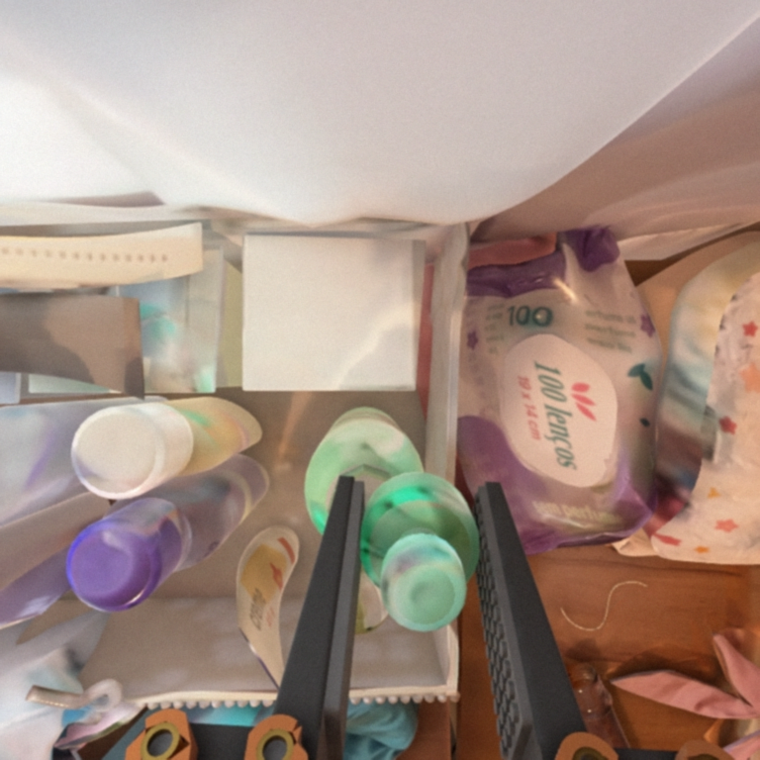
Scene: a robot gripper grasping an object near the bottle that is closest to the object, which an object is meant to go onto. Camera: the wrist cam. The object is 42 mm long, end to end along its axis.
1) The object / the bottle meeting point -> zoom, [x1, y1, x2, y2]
[270, 440, 540, 710]
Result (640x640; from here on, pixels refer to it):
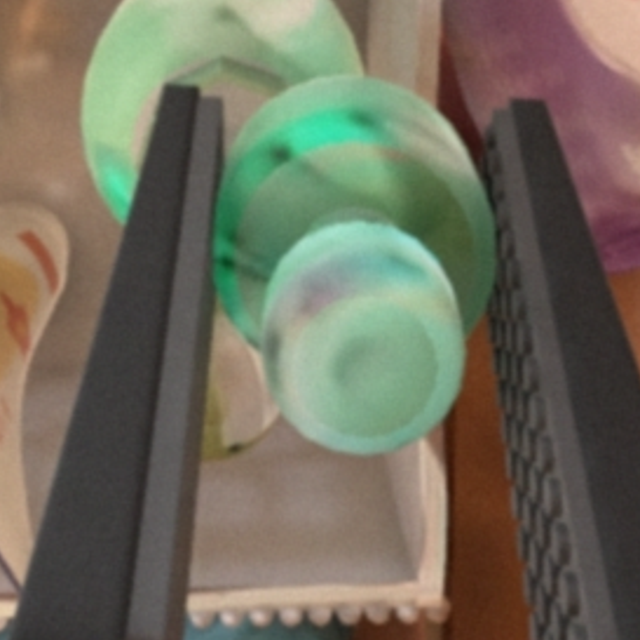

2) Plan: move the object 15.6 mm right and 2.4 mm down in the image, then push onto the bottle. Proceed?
No. That move goes the wrong way. Tilt the object's back end 4° right and 4° up in the image, pivoting on its leading end. Shift the object 15.6 mm left and 2.4 mm down in the image. Then guide it straight on.

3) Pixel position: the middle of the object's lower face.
[347, 201]

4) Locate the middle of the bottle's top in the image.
[227, 162]

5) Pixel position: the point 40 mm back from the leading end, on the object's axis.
[363, 356]

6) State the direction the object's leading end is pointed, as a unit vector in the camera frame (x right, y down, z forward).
[0.04, -0.07, 1.00]

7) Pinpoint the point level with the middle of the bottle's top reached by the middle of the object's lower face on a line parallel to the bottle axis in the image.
[327, 146]

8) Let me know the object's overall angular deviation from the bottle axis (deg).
6°
